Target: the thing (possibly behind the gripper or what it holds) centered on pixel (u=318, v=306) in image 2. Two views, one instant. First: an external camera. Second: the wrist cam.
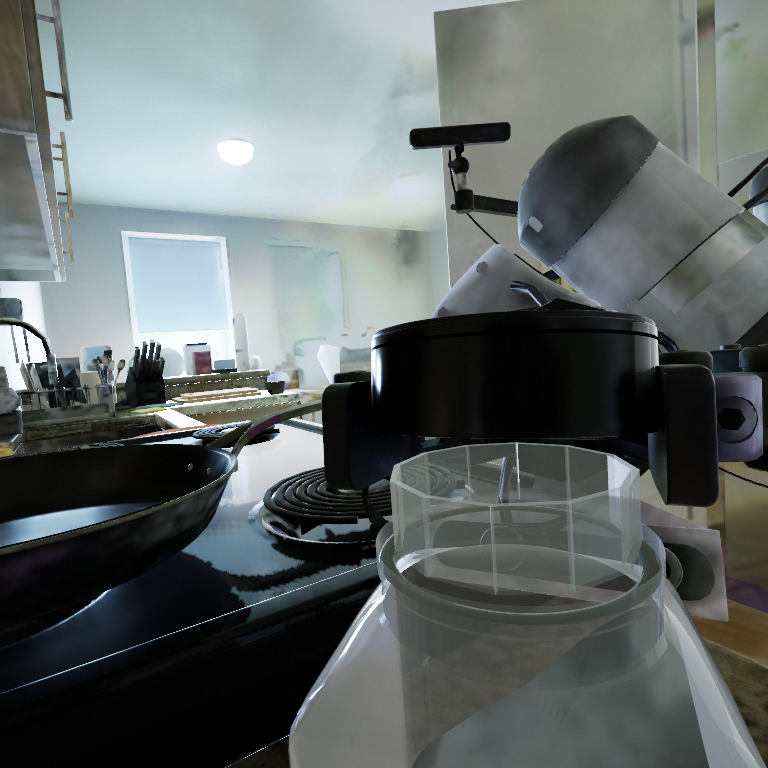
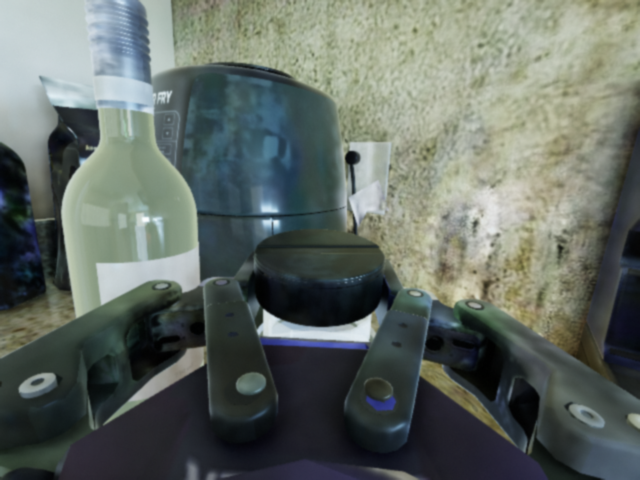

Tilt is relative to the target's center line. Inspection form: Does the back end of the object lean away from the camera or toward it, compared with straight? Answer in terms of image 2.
The back end leans 7° toward the camera.
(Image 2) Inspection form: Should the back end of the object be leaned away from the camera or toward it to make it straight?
The back end should be leaned 7° away from the camera.
